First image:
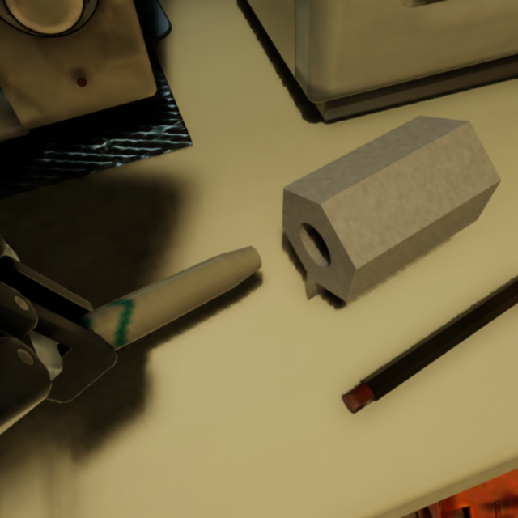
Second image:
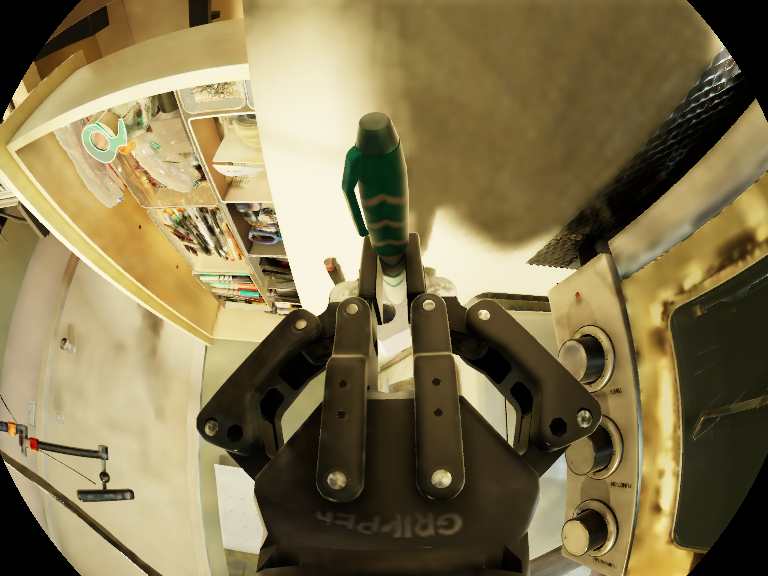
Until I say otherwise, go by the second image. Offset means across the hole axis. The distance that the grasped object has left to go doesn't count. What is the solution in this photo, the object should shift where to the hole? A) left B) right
A
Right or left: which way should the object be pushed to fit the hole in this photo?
It should be pushed to the left.
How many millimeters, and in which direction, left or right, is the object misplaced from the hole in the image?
11.0 mm, right
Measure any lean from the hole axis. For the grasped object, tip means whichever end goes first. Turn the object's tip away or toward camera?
toward
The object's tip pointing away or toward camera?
away
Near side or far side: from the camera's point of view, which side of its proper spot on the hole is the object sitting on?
Far side
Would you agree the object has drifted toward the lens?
No
